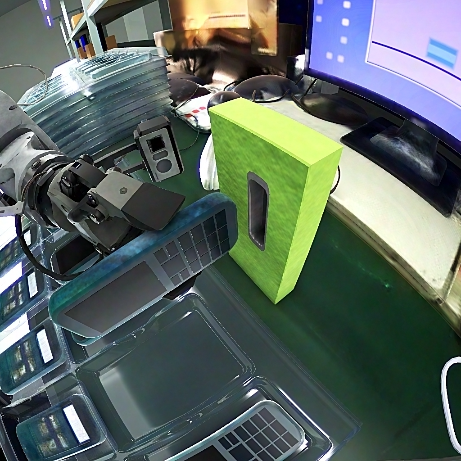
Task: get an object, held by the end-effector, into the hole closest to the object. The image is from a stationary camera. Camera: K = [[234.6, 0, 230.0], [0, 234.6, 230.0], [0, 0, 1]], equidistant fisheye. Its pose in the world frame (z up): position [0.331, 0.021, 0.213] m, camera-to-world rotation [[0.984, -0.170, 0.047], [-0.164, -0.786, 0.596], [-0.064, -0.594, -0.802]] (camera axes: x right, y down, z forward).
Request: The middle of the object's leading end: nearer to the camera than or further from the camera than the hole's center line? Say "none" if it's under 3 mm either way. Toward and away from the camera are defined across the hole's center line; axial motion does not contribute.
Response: Further

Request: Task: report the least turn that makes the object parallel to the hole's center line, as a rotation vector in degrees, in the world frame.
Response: [0, 0, 0]

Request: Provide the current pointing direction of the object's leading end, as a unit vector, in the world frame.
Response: [0.88, 0.47, 0.00]

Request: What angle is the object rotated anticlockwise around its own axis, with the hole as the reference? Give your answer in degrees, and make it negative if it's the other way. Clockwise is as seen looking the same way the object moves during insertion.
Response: -0.6

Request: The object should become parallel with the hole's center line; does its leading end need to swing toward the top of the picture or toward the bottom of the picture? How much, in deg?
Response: 0.4° down

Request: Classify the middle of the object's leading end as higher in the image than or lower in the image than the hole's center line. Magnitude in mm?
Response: 7.6 mm higher

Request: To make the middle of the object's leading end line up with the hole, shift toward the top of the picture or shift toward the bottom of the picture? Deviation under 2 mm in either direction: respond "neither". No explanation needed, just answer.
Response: Down

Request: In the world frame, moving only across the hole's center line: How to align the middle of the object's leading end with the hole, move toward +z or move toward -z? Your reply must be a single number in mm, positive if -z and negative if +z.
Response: -5.2
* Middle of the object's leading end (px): (233, 217)
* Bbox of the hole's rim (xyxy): [248, 176, 267, 248]
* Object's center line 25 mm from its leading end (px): (201, 237)
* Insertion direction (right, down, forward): [0.80, -0.51, 0.32]
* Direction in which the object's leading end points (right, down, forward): [0.79, -0.52, 0.32]
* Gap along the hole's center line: 9.3 mm
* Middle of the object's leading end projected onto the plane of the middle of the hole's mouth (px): (244, 210)
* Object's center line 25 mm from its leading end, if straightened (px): (201, 237)
